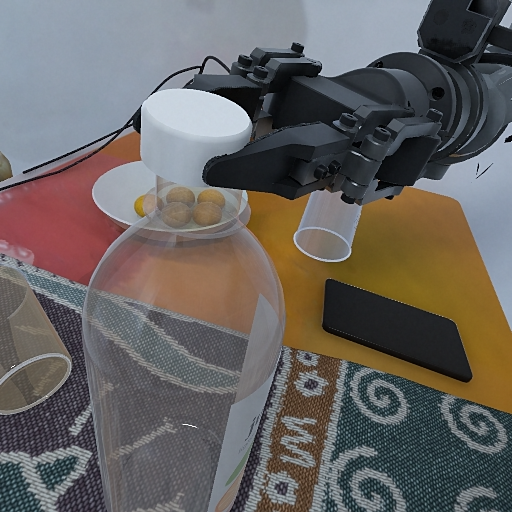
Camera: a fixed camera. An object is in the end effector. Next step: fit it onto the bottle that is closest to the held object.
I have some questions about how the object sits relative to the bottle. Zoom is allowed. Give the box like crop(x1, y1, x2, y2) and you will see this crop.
crop(60, 50, 310, 300)
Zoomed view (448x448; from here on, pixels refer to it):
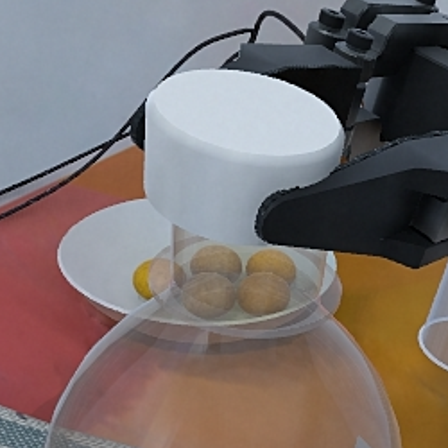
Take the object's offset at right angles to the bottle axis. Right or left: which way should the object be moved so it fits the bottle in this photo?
right
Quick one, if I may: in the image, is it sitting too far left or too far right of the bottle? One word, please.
left
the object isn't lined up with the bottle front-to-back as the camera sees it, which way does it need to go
back, away from the camera
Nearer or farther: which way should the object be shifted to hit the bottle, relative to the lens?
Farther
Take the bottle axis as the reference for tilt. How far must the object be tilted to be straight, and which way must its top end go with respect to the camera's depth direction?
7 degrees, top end away from the camera
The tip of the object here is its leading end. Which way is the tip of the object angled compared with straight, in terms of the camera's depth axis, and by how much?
Away from the camera, 7°
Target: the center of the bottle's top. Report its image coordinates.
(247, 272)
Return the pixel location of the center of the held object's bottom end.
(239, 192)
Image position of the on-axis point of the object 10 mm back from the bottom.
(245, 140)
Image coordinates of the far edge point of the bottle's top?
(250, 229)
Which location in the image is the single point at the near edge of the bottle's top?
(244, 324)
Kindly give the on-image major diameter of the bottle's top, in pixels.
195
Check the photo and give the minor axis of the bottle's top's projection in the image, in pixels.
94
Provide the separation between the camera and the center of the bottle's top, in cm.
13.9 cm
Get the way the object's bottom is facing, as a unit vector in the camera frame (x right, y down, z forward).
[-0.21, 0.71, 0.67]
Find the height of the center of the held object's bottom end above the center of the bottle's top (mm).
16
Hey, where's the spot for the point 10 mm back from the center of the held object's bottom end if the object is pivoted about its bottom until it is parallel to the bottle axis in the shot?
(243, 137)
